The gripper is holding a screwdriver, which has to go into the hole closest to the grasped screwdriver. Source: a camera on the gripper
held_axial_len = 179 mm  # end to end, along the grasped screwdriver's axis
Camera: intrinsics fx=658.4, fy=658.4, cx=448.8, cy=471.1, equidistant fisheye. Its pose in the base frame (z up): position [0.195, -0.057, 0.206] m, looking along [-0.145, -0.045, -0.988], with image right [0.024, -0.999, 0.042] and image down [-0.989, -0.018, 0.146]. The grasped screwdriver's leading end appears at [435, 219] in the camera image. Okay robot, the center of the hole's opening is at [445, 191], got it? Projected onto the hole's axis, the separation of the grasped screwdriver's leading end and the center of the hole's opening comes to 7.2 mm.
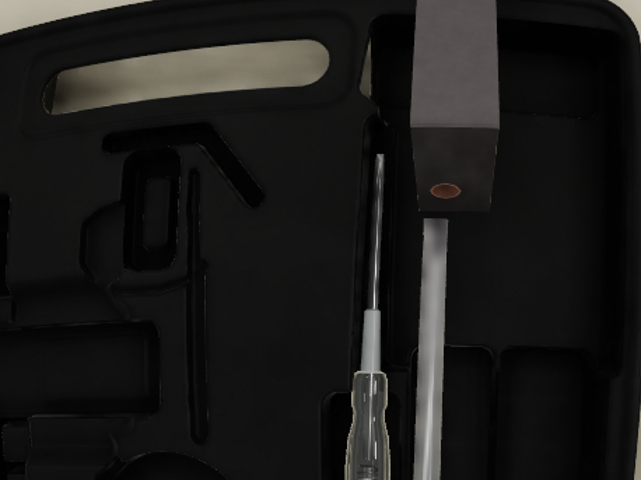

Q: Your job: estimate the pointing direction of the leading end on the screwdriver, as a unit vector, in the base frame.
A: [0.96, -0.01, -0.29]
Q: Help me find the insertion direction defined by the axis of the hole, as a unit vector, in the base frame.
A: [0.97, 0.00, -0.23]
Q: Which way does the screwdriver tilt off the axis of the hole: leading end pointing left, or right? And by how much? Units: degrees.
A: Right, 1°
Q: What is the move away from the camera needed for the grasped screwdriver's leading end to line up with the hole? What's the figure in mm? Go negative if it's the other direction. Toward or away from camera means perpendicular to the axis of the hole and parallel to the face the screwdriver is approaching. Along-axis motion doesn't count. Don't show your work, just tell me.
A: 0
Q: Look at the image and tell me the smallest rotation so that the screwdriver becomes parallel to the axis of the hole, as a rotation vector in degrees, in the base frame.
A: [0, -3, 1]
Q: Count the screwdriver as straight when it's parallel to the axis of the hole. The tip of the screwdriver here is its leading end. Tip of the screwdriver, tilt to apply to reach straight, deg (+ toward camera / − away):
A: 3°
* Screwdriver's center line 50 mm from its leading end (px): [427, 449]
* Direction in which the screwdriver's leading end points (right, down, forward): [0.03, -0.99, 0.15]
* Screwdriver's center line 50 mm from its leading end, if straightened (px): [431, 452]
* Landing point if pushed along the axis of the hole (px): [436, 191]
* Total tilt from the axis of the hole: 3°
